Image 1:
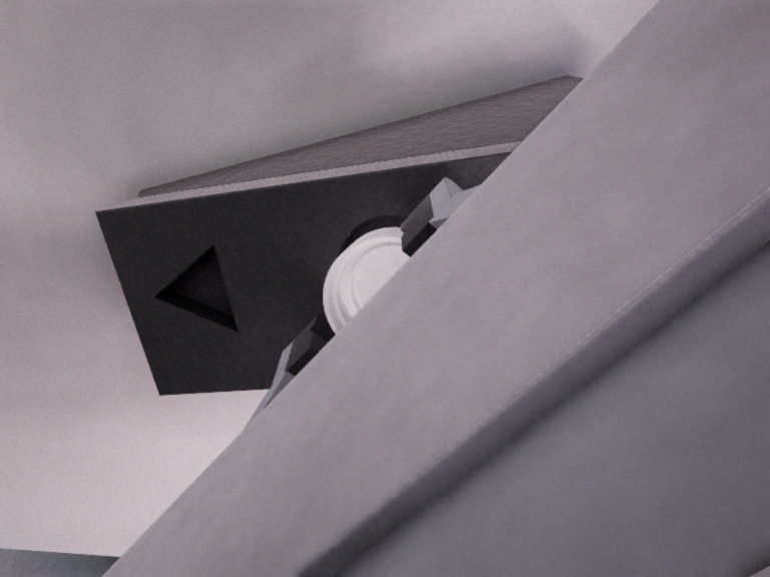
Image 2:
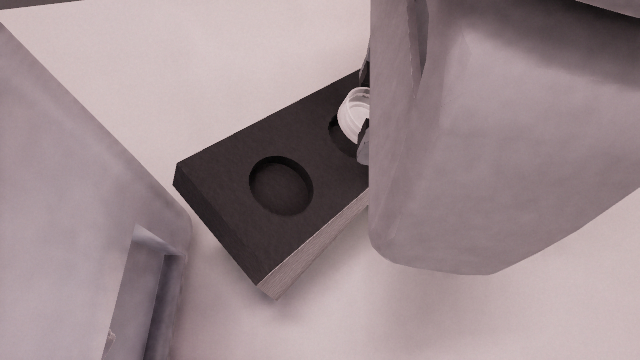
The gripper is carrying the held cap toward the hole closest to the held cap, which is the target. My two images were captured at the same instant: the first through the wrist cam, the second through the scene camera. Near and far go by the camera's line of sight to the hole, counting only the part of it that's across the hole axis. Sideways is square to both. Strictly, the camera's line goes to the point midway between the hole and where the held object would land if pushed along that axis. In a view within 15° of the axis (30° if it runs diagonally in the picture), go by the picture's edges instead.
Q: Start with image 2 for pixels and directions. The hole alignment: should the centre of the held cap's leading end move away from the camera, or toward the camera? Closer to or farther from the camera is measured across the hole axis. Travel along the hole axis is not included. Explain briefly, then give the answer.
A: Image 2: leading end at [362, 124], hole at [354, 135]
Image 1: leading end at [396, 286], hole at [393, 272]
Let g be the gap along the axis, d the offset away from image 2's camera, and s the offset to the right in image 2
s ≈ -0.2 mm
In image 2 it looks 7.3 mm out along the axis: 0.72 g + 0.69 d = 7.3
In image 1 it looks 2.1 mm across the axis (right is positive): -0.74 d - 0.68 s = 2.1
Solving: g = 12.7 mm, d = -2.7 mm
So: Away

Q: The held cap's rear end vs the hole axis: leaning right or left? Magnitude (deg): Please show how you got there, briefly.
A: Leading end at [362, 124]
10 mm back along its center line: [372, 113]
If it were straight, that would be at [371, 113]
The difference has a component of 0.4 px right
At about 1.91 px/mm, that's 0.4 / 1.91 = 0.2 mm
Its rear end leans asin(0.2 / 10) = 1° that way, so its leading end points left
So: Right, 1 degree
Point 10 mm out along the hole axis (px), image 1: [387, 285]
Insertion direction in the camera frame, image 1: [0.16, -0.36, 0.92]
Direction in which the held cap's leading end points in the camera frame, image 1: [0.16, -0.34, 0.93]
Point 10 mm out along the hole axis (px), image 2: [362, 125]
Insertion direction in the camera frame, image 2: [-0.40, 0.47, 0.79]
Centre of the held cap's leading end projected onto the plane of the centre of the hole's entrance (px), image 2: [351, 137]
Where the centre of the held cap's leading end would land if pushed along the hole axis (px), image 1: [402, 270]
